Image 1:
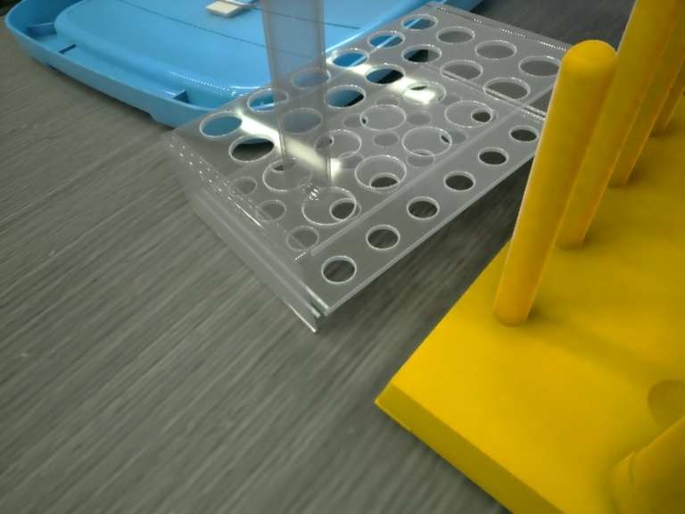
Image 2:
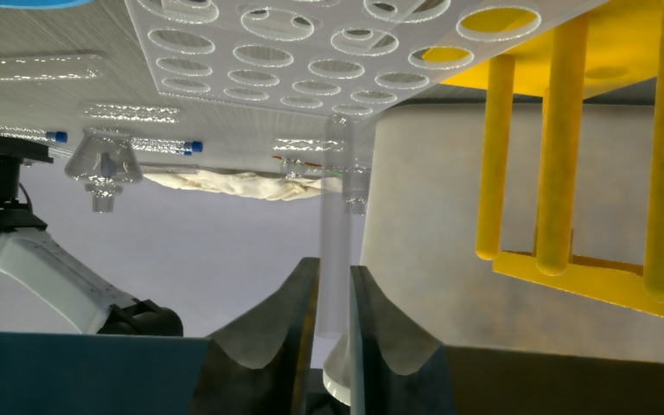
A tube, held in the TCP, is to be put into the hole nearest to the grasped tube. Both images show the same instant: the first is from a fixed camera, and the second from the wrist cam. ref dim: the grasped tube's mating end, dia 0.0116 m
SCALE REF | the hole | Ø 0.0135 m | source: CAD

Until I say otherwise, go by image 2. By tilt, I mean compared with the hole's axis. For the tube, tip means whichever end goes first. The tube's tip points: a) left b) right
a
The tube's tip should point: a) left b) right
b
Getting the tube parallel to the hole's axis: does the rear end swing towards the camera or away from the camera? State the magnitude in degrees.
5 degrees away
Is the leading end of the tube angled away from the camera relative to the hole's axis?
yes
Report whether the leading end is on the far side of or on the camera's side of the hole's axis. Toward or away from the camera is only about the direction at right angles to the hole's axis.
far side
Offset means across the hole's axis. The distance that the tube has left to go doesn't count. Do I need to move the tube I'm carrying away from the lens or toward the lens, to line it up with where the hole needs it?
I need to move it toward the lens.
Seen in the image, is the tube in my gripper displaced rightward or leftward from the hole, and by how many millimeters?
Leftward, 4 mm
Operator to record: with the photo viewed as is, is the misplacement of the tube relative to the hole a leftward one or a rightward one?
Leftward
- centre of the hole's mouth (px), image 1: (328, 204)
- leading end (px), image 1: (310, 201)
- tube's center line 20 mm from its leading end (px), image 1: (304, 135)
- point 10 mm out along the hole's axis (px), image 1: (324, 175)
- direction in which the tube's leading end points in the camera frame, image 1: [0.02, 0.69, 0.73]
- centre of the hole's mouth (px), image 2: (352, 110)
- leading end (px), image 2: (340, 113)
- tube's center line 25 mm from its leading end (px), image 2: (337, 182)
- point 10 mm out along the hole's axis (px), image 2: (350, 138)
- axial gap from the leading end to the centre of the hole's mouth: 1 mm
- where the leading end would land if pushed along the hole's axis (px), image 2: (340, 110)
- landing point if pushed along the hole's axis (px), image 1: (311, 204)
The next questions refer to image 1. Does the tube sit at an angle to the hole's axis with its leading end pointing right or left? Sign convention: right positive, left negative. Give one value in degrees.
-4
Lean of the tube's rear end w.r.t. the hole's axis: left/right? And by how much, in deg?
4 degrees right
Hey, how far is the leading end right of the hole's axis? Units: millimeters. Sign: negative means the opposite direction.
-5
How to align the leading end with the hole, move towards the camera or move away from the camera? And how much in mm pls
1 mm towards
